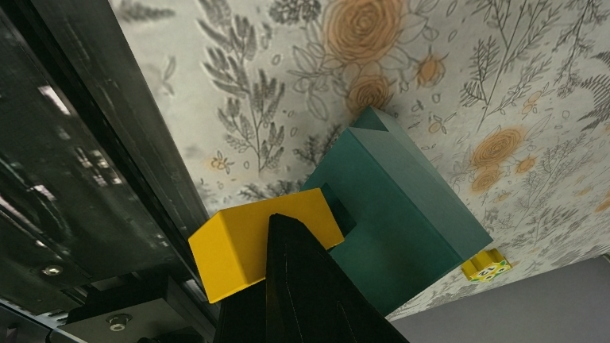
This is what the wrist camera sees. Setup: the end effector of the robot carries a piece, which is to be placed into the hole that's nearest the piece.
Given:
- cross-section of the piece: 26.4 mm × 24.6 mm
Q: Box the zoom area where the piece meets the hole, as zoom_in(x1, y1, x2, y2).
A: zoom_in(170, 93, 420, 343)
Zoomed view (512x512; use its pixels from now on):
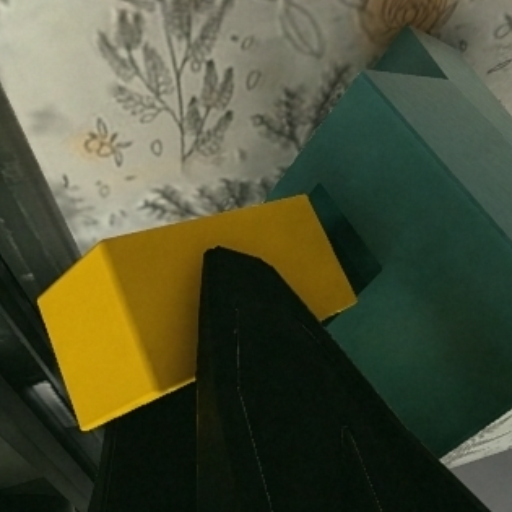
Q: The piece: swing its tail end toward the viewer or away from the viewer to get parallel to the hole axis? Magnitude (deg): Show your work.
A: If it were straight, the piece would be seen about 44° from end-on
It's seen about 44° from end-on
Its tail end leans 44 - 44 = 0°
=> 0°
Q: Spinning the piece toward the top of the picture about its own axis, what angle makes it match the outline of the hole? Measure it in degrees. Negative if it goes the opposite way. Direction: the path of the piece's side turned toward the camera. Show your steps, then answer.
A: Across its leading end, its midline runs from [270, 219] to [317, 322]
Matched to the hole, that would run from [262, 226] to [326, 315]
So it's rolled about 15° toward the bottom of the picture
=> 15
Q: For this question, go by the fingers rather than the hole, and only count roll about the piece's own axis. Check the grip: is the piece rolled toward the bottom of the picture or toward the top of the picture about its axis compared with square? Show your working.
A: Across its leading end, its midline runs from [270, 219] to [317, 322]
Square in the fingers, that would run from [268, 220] to [319, 321]
So it's rolled about 3° toward the bottom of the picture
=> Down
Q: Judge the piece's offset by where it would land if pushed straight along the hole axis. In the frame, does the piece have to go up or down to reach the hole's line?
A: It has to go up in the frame.
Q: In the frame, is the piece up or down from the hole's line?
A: It's down from the line in the frame.
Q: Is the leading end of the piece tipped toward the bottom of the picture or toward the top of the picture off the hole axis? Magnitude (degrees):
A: 4° up
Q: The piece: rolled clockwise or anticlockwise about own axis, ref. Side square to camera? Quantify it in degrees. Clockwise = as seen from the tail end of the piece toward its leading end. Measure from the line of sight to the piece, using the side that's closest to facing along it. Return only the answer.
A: 8° anticlockwise
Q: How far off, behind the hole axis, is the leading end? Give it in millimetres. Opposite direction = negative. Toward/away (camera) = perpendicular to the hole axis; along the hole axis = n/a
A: -4.4
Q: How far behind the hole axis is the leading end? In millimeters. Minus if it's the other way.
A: -4.4
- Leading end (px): [293, 269]
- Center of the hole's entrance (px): [317, 260]
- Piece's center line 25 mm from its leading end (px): [207, 299]
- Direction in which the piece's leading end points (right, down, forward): [0.67, -0.10, 0.73]
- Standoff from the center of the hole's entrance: 13.3 mm
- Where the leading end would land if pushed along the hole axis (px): [332, 260]
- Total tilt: 4°
